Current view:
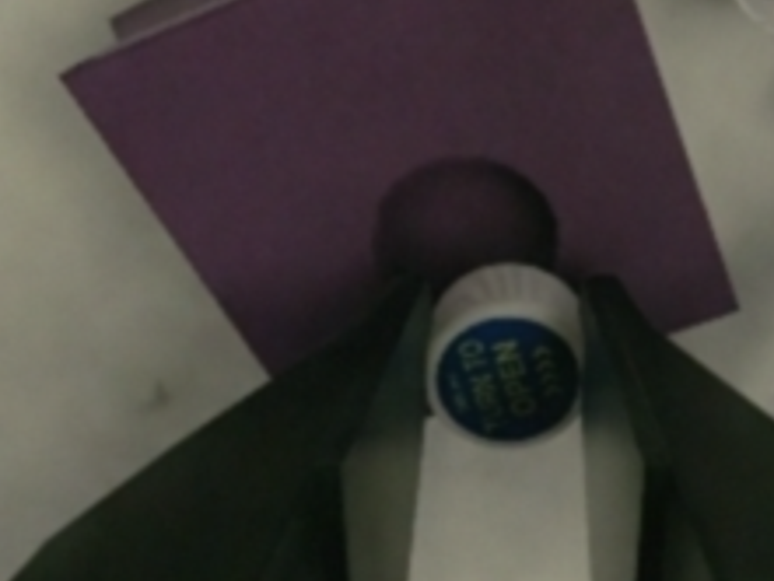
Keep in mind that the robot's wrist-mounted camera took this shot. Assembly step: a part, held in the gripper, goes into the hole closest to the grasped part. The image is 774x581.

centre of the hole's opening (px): (465, 243)
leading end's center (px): (509, 336)
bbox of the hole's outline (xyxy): [371, 157, 558, 320]
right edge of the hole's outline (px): (558, 248)
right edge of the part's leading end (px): (588, 340)
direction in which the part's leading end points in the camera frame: [-0.05, -0.35, 0.93]
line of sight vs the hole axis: 28.5°
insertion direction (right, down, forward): [-0.05, -0.45, 0.89]
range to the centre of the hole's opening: 14.7 cm
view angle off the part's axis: 28.9°
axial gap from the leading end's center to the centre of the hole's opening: 4.1 mm
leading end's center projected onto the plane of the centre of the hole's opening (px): (509, 323)
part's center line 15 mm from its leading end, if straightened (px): (508, 386)
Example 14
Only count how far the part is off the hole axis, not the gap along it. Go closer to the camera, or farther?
Closer.
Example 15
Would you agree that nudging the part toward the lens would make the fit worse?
No
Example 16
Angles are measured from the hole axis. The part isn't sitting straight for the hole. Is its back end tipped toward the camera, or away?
Toward
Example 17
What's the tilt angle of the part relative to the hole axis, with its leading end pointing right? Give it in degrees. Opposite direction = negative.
0.5
